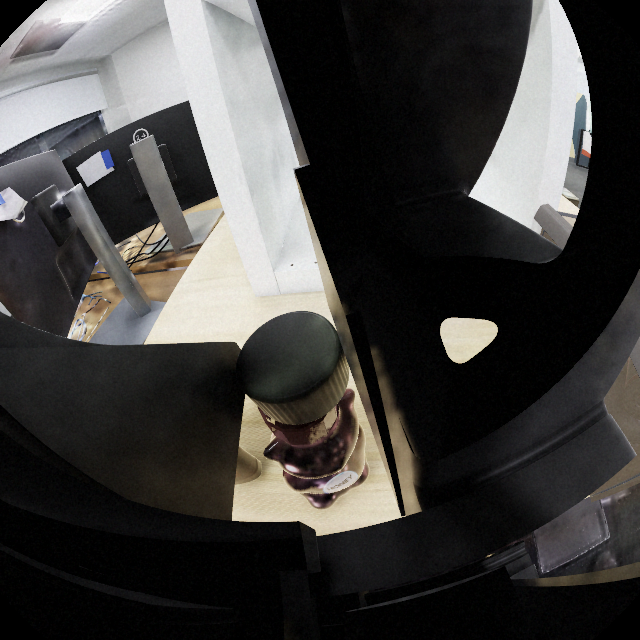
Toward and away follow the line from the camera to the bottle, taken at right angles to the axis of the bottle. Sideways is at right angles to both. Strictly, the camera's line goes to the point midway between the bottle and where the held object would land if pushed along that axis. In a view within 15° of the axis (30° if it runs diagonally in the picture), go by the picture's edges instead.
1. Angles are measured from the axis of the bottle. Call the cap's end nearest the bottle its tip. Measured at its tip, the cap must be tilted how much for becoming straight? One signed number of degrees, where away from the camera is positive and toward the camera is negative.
-3°
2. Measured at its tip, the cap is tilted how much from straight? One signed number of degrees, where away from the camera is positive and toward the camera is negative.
+3°
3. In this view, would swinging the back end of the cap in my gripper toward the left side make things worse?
Yes
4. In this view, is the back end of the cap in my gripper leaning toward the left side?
Yes
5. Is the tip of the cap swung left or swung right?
It's swung right.
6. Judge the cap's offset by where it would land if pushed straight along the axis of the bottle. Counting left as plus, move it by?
5.3 mm
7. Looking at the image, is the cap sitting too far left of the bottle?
No
